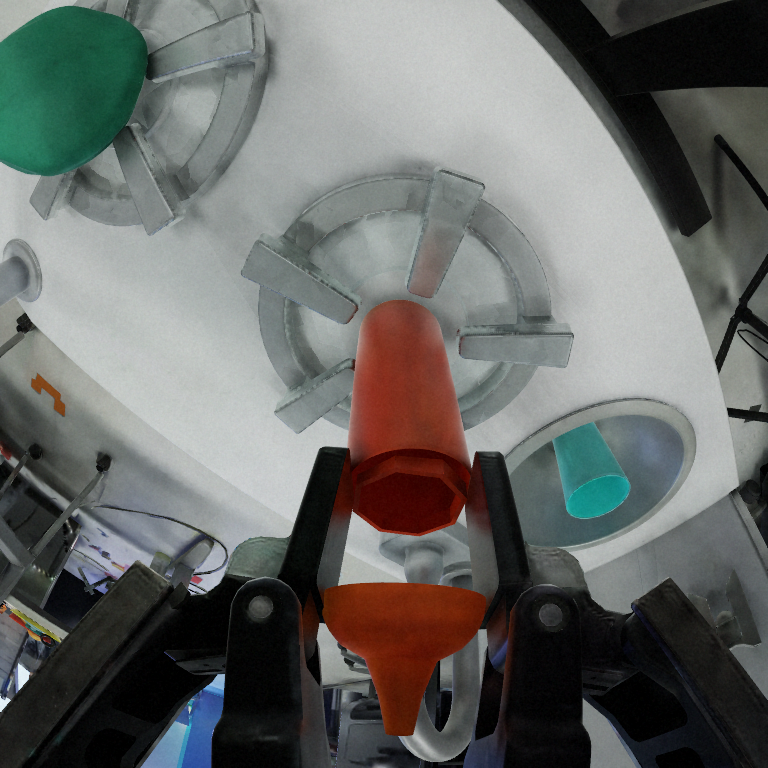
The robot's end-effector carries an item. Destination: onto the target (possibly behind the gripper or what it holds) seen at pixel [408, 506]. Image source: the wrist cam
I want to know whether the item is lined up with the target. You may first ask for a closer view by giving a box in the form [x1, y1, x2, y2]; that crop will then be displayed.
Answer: [120, 338, 550, 768]
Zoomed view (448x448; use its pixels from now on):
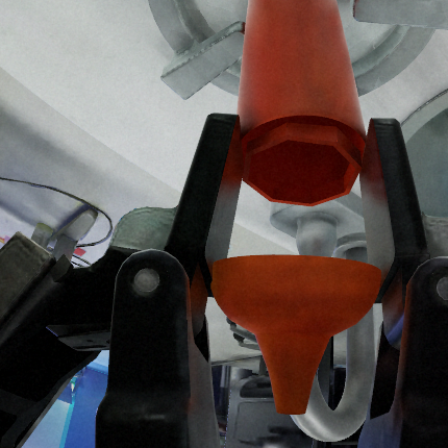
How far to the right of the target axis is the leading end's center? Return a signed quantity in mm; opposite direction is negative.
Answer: -0.1
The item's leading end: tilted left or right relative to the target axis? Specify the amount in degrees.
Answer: Right, 1°
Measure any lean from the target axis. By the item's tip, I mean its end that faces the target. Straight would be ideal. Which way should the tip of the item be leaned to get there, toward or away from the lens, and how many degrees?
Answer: Away from the lens, 9°
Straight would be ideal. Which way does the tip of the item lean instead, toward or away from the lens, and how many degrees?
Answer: Toward the lens, 9°
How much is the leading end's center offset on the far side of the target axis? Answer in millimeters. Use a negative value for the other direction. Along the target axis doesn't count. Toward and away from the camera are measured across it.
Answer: -0.1
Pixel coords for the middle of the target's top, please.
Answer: [300, 175]
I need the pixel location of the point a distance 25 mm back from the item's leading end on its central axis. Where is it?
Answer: [285, 393]
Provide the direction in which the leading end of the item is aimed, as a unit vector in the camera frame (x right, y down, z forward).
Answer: [0.09, -0.70, 0.71]
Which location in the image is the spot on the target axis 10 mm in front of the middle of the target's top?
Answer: [299, 209]
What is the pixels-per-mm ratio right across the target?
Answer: 4.1
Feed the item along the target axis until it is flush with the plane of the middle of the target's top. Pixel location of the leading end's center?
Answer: [300, 174]
